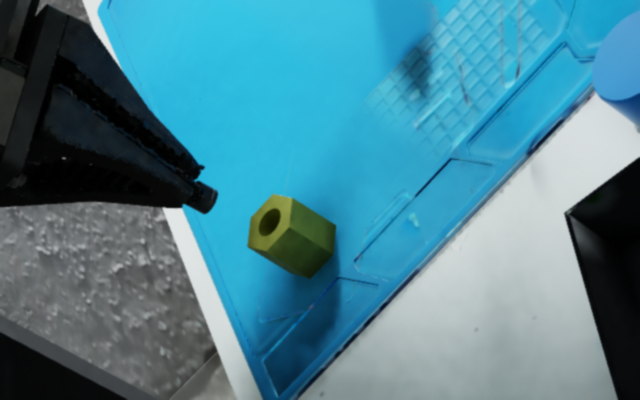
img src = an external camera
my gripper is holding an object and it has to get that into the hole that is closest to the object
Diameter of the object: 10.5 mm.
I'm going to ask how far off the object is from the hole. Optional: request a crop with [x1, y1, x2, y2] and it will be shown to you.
[170, 180, 300, 310]
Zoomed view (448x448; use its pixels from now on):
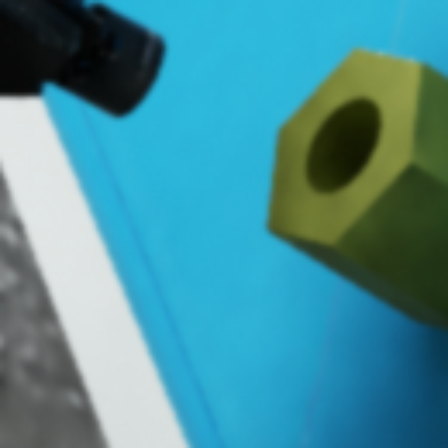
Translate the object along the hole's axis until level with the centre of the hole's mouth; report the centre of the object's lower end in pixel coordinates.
[314, 185]
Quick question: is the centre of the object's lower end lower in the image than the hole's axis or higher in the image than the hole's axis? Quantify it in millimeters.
5.5 mm lower
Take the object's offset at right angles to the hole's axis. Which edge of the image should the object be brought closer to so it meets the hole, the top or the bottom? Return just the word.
top
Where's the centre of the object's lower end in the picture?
[137, 76]
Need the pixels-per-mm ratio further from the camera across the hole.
4.9
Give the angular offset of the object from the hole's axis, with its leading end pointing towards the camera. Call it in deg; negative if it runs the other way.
10
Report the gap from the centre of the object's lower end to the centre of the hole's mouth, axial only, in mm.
27.9
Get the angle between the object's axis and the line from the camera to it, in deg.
68
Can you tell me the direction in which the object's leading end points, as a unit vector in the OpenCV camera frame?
[0.80, 0.44, 0.42]
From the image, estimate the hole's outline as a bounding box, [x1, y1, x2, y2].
[305, 97, 381, 194]
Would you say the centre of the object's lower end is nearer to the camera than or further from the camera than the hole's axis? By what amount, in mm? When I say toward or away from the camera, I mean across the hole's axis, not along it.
0.7 mm further
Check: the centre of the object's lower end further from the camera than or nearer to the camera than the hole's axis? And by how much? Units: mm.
0.7 mm further
